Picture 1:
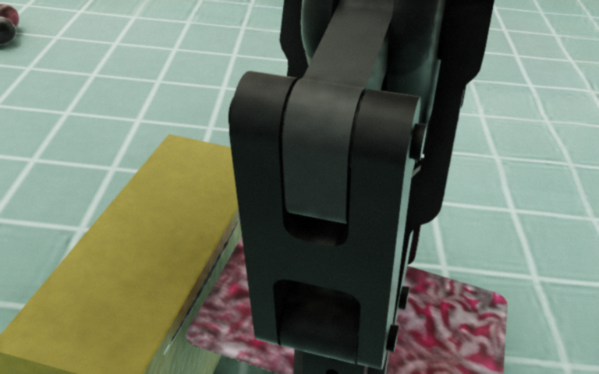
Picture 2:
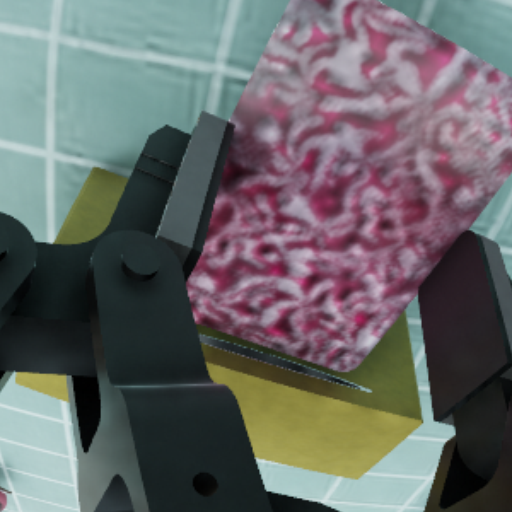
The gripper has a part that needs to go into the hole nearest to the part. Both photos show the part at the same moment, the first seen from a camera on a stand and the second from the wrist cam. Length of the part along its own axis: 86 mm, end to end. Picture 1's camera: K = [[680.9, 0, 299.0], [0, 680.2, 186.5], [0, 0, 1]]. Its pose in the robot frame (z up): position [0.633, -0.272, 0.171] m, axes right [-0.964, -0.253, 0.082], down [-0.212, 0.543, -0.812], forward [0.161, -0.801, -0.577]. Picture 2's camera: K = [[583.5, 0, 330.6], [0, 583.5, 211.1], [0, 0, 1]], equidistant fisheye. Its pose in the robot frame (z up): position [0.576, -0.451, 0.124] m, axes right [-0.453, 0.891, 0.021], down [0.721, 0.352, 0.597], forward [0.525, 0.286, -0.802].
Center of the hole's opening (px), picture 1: (209, 275)
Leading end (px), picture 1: (219, 274)
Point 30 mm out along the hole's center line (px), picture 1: (306, 299)
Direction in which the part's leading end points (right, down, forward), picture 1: [-0.95, -0.28, 0.15]
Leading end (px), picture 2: (251, 342)
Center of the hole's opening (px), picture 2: (259, 356)
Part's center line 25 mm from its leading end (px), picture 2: (295, 274)
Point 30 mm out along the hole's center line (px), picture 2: (310, 278)
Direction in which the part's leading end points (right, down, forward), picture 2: [-0.47, 0.75, 0.47]
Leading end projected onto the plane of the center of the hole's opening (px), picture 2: (248, 347)
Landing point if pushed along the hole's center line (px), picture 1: (212, 272)
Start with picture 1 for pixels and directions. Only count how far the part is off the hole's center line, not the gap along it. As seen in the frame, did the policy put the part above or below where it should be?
Above
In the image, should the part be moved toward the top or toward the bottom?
Bottom
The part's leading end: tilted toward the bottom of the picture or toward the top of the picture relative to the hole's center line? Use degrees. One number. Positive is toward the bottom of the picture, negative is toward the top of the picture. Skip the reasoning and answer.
-4
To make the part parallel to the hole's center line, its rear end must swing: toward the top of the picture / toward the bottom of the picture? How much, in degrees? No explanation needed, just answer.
4° up
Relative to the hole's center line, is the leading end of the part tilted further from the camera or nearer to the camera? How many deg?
1° nearer
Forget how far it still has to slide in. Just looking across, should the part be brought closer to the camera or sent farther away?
closer
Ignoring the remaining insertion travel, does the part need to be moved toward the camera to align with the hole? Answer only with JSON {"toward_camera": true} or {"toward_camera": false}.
{"toward_camera": true}
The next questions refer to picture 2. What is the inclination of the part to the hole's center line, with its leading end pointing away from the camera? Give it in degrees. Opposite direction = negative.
-4
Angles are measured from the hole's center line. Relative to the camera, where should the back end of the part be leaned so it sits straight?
Toward the camera
